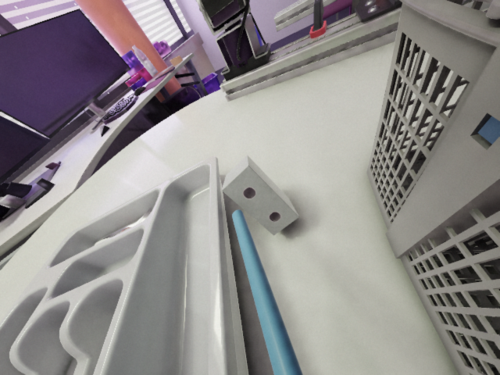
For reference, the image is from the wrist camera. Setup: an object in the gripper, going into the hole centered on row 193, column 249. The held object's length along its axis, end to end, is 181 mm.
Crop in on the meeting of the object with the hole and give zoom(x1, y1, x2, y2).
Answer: zoom(190, 150, 290, 250)
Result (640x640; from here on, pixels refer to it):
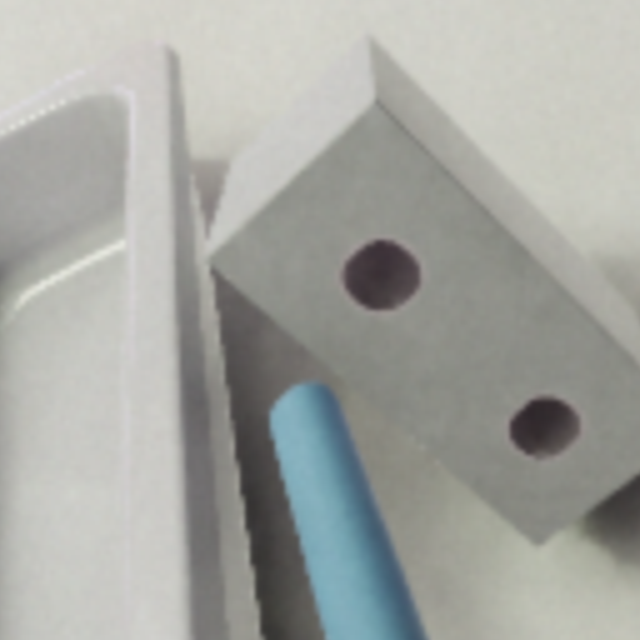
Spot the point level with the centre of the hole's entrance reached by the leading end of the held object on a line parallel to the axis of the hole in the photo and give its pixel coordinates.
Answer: (308, 340)
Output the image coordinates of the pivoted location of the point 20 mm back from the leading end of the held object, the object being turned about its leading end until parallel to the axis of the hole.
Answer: (296, 537)
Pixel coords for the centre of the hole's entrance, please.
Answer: (382, 276)
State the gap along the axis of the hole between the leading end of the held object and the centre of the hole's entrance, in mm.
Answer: 15
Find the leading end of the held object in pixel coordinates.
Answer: (304, 410)
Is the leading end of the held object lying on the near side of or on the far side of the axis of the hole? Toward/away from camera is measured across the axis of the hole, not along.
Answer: Far side
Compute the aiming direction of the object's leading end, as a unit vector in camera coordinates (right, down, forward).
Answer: [-0.25, -0.39, 0.89]
